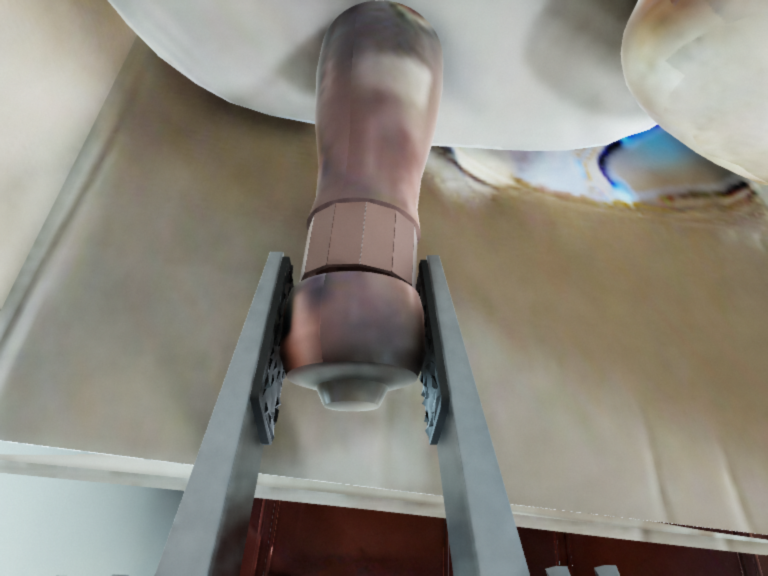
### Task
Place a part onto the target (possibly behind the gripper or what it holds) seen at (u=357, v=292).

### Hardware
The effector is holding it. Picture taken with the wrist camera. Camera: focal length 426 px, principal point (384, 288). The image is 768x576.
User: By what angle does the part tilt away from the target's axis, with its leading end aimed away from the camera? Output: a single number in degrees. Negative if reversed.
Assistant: 0

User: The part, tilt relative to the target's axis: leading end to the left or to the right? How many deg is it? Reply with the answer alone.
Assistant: Left, 4 deg

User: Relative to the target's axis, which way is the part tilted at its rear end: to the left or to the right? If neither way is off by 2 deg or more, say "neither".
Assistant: Right

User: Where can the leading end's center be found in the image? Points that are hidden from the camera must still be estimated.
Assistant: (355, 301)

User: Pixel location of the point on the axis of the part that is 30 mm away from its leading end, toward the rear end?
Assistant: (351, 404)

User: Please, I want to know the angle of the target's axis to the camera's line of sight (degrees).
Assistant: 65 deg

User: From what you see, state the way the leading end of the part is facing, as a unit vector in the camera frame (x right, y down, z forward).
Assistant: [0.00, -0.90, 0.43]

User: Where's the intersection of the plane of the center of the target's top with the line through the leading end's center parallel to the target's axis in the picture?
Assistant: (355, 292)
